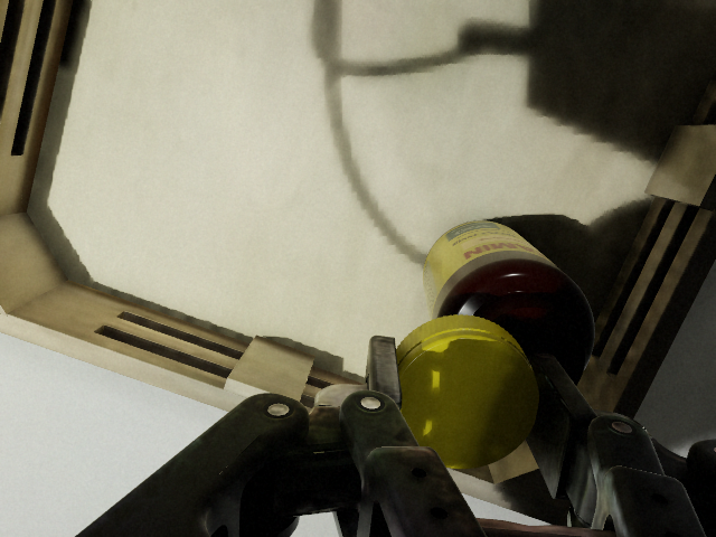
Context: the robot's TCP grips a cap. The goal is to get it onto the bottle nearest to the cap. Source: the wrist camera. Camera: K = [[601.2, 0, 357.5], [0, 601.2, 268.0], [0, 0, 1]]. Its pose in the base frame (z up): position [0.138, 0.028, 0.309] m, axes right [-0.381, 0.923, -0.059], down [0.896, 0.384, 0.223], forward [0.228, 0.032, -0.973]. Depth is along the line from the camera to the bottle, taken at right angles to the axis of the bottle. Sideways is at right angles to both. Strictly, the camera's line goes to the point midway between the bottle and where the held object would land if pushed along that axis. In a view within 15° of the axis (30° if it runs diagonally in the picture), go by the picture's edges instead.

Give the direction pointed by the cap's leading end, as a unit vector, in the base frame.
[-0.04, -0.06, -1.00]
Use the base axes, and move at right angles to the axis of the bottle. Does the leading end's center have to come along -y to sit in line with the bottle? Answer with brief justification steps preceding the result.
Move right ≈ 20.7 mm, along [-0.72, 0.70, 0.00]
Move to the far side ≈ 4.0 mm, along [0.70, 0.72, 0.00]
y: 20.7 × 0.7 + 4.0 × 0.72 = 17.4 mm
So: No
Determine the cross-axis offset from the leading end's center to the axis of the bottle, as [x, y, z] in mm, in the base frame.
[-12.1, 17.3, 0.0]
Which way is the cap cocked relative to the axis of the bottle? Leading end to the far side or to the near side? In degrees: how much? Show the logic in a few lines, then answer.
Leading end at (457, 380)
10 mm back along its center line: (462, 397)
If it were straight, that would be at (460, 395)
The difference has a component of 2.4 px to the far side
At about 3.5 px/mm, that's 2.4 / 3.5 = 0.7 mm
Its rear end leans asin(0.7 / 10) = 4° that way, so its leading end points to the near side
So: Near side, 4°
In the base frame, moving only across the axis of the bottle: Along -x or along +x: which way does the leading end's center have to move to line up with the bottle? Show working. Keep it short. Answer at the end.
Move right ≈ 20.7 mm, along [-0.72, 0.70, 0.00]
Move to the far side ≈ 4.0 mm, along [0.70, 0.72, 0.00]
x: 20.7 × -0.72 + 4.0 × 0.7 = -12.1 mm
So: -x
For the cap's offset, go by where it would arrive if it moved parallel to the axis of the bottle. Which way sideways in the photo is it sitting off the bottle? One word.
left
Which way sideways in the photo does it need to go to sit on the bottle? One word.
right
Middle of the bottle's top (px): (528, 360)
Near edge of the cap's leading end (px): (431, 319)
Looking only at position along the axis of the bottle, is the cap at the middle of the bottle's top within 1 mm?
No
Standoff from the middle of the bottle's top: 4.7 mm
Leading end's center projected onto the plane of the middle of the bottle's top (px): (455, 373)
